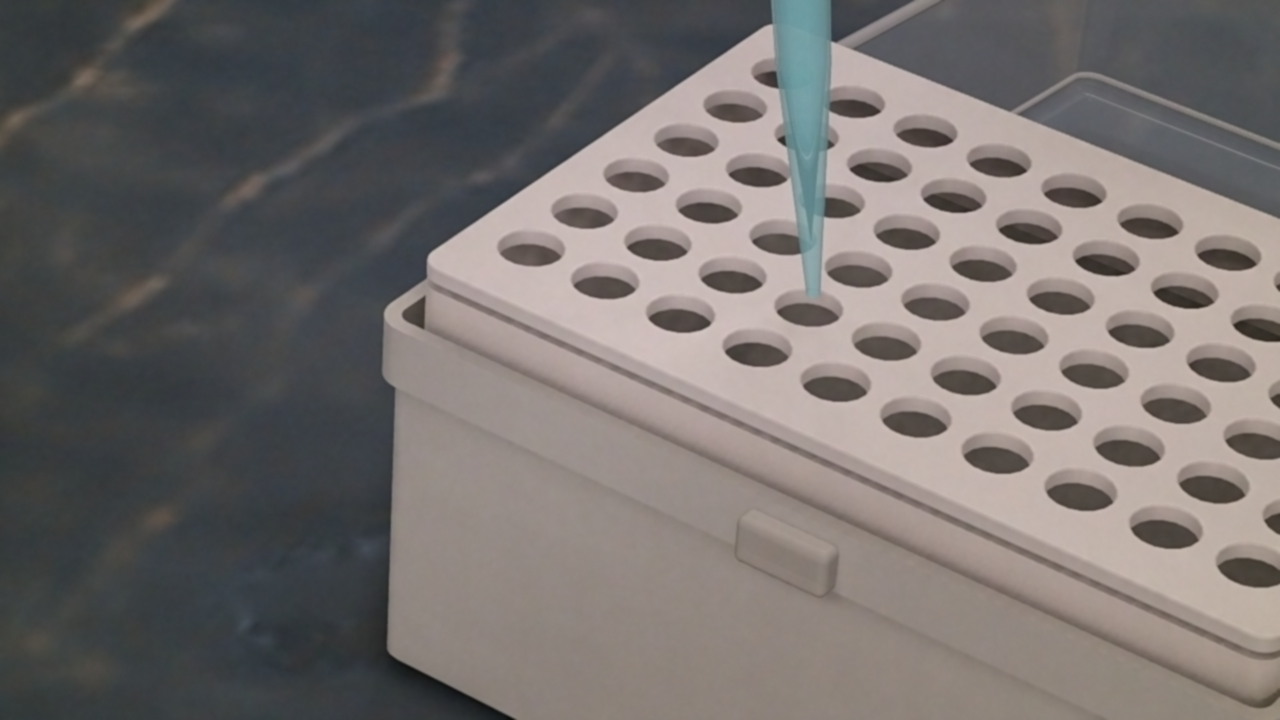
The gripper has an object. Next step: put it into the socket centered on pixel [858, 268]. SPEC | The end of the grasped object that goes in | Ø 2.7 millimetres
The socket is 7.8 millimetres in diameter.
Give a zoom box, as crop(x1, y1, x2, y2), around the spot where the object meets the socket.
crop(600, 40, 960, 400)
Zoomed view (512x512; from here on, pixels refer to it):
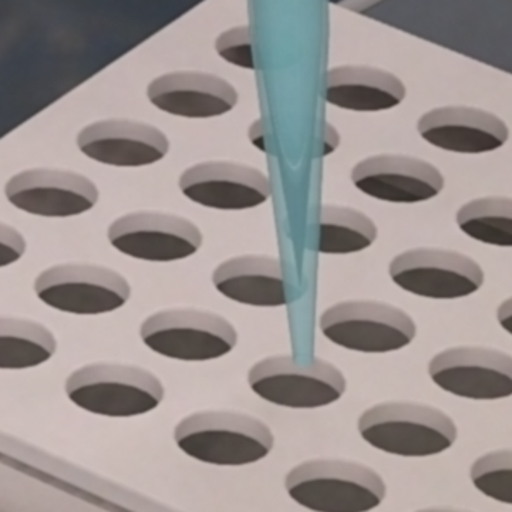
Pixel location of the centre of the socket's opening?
[367, 325]
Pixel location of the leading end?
[303, 361]
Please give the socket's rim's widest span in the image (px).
95
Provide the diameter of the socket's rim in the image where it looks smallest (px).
51
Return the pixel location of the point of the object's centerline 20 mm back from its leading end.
[293, 153]
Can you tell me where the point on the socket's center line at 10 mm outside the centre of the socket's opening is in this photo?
[379, 221]
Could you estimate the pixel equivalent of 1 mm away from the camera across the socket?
6.6
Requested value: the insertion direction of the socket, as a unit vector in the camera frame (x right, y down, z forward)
[-0.06, 0.83, 0.56]
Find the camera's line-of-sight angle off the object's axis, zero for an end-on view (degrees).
55
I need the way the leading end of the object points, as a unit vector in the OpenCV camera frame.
[0.06, 0.81, 0.59]
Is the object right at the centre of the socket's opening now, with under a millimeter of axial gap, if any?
yes
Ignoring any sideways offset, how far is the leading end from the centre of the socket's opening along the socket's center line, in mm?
0.3 mm
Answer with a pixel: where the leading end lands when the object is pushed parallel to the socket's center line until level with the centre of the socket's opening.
[303, 363]
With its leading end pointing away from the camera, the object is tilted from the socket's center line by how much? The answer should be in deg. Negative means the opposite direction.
3
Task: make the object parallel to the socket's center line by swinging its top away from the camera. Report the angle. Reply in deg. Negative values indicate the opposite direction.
3
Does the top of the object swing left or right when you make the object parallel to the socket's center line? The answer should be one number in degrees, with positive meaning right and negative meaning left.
7
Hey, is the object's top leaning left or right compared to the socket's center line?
left
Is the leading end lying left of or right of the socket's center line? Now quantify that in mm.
4.9 mm left
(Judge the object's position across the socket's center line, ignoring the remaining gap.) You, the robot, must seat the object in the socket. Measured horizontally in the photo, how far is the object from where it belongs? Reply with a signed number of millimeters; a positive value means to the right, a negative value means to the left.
-4.9 mm
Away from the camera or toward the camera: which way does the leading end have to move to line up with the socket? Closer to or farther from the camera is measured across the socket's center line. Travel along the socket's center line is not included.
away
